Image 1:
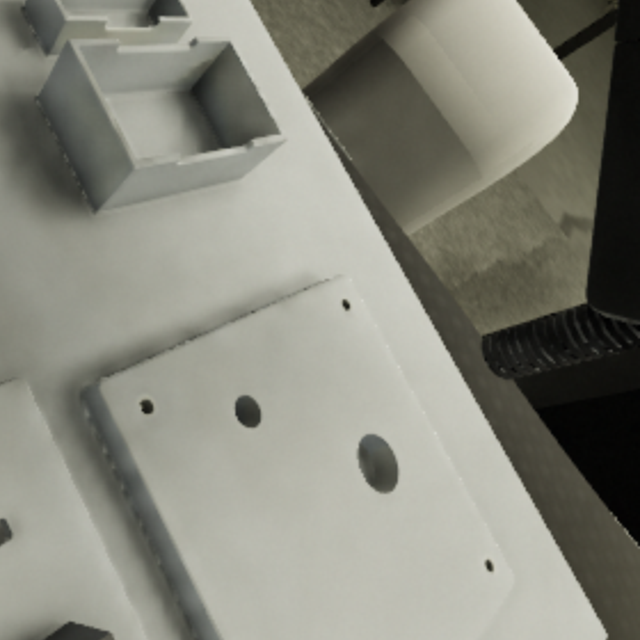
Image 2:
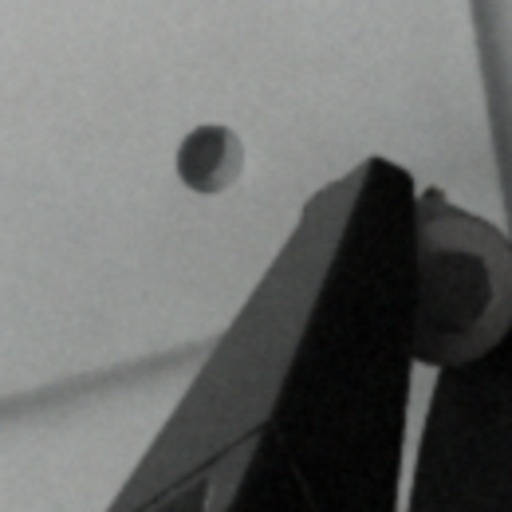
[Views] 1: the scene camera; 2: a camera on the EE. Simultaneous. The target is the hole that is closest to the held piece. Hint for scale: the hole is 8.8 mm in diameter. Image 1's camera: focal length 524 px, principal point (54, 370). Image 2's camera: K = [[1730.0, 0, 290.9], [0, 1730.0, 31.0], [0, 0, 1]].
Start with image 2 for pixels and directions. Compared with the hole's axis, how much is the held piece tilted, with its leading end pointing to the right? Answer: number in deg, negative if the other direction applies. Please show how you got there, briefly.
Leading end at (338, 221)
20 mm back along its center line: (416, 269)
If it were straight, that would be at (415, 269)
The difference has a component of 1.4 px to the right
At about 10.72 px/mm, that's 1.4 / 10.72 = 0.1 mm
Its tail end leans asin(0.1 / 20) = 0° that way
Answer: 0

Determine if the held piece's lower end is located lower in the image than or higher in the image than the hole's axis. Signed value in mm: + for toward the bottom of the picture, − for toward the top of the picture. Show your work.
Leading end at (338, 221), hole at (211, 159)
Gap along the axis ≈ 54.9 mm
Pushed straight in, it lands at (194, 131)
Its miss has a component of 28.7 px toward the top of the picture
Scale that way ≈ 7.7 px/mm
Offset = 28.7 / 7.7 = 3.7 mm
Answer: -3.7
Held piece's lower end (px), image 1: (495, 358)
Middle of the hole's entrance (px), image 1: (248, 411)
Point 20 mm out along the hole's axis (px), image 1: (311, 391)
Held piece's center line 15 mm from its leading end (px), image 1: (610, 326)
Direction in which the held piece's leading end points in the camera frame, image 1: [-0.41, 0.30, 0.86]
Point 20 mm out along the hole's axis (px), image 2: (256, 189)
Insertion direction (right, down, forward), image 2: [-0.31, -0.11, 0.95]
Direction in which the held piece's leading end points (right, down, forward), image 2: [-0.32, -0.11, 0.94]
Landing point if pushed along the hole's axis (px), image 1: (259, 423)
